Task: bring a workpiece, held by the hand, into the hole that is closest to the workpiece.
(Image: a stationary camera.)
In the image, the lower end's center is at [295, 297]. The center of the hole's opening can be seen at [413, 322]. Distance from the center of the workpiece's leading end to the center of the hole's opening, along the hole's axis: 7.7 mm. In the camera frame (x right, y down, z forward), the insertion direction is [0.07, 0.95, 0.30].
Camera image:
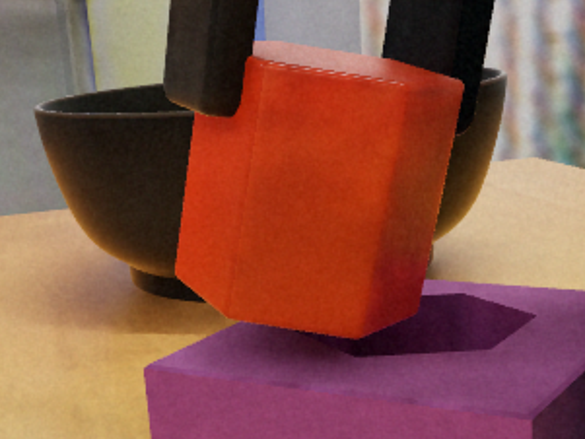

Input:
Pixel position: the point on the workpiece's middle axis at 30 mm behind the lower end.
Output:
[324, 122]
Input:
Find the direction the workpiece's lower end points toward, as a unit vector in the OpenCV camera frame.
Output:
[-0.15, 0.93, 0.35]
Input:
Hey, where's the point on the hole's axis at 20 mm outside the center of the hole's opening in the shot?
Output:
[409, 211]
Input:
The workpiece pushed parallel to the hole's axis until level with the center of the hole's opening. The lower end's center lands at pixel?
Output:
[298, 340]
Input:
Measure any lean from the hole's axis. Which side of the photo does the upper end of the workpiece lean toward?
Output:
The right.
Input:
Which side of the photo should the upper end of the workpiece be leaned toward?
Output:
The left.
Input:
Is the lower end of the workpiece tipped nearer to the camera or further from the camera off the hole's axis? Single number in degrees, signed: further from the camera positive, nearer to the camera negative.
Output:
2
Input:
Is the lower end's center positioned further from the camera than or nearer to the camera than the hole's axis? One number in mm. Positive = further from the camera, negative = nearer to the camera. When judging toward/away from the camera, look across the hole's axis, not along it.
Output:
-7.2
